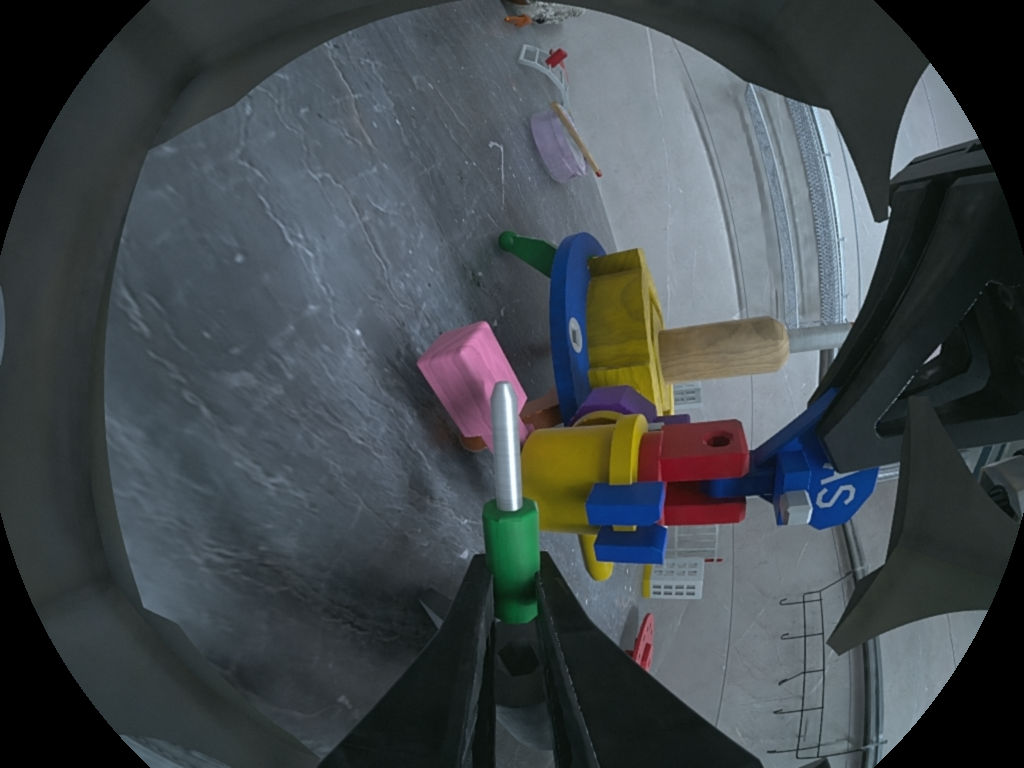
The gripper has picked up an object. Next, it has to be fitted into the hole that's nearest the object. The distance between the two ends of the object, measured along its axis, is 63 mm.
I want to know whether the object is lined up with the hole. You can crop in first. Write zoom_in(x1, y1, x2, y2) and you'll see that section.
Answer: zoom_in(380, 458, 690, 768)
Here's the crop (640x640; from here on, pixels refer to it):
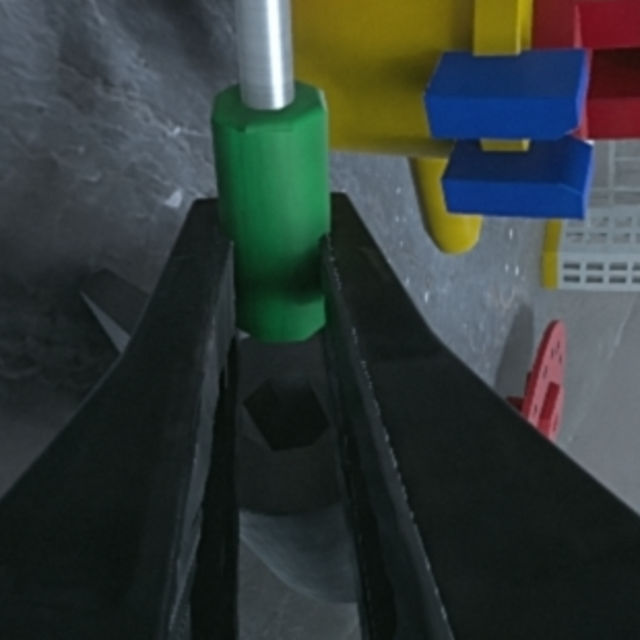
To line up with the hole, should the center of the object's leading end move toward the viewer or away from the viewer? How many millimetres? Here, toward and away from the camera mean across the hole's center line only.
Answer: away, 3 mm
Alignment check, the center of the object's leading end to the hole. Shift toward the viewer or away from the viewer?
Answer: away
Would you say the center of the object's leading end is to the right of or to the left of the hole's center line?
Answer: right
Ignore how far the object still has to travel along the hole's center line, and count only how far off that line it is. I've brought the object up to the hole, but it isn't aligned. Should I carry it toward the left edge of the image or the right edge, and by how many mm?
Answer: The left edge, 5 mm
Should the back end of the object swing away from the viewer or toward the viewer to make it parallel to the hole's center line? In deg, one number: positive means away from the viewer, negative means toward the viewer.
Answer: -4
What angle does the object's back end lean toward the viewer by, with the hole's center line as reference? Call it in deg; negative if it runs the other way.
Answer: -4
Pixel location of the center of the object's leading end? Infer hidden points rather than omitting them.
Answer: (280, 314)
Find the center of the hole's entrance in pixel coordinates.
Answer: (288, 410)
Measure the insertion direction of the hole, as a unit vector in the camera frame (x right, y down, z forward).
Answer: [0.26, 0.93, 0.26]
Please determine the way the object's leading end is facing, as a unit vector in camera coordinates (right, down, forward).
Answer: [0.05, 0.99, 0.13]
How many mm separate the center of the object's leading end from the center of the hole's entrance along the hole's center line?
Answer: 28 mm
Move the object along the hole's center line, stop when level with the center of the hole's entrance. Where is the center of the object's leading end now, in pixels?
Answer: (326, 412)
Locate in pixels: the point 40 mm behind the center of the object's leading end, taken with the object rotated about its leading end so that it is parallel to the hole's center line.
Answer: (183, 81)
